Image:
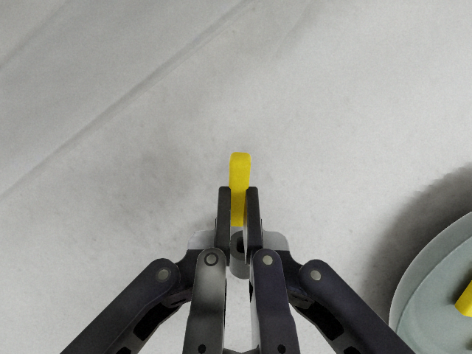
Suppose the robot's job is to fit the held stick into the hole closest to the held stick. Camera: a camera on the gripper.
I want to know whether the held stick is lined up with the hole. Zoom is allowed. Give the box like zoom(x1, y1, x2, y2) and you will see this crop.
zoom(200, 170, 310, 280)
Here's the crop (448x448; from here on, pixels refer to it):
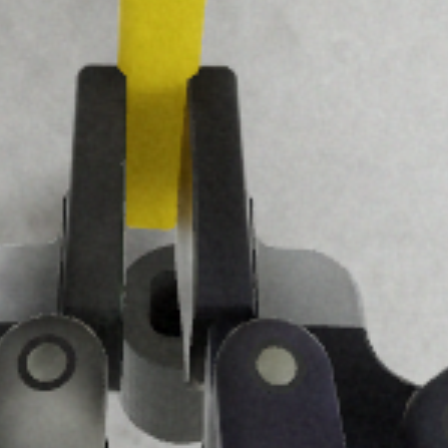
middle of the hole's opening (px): x=186, y=303
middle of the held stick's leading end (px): x=150, y=207
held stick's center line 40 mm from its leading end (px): x=161, y=20
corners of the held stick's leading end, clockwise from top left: x=121, y=179, x=183, y=183, x=181, y=237, x=115, y=232
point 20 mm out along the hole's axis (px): x=190, y=235
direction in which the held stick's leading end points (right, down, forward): [-0.03, 0.74, 0.67]
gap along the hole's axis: 28.6 mm
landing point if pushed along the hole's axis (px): x=148, y=307
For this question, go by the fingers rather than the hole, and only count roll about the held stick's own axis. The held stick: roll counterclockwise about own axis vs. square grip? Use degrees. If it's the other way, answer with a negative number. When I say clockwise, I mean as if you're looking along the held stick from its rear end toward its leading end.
-4
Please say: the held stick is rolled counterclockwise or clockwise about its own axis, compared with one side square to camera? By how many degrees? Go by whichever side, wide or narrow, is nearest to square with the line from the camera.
clockwise, 1 degree
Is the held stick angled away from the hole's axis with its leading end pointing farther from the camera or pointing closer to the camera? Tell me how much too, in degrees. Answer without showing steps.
farther, 1 degree
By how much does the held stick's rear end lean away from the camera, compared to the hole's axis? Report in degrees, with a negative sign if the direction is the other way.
-1
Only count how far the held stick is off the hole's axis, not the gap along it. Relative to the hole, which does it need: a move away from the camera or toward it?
away
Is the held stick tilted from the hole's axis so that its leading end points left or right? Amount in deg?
left, 1 degree
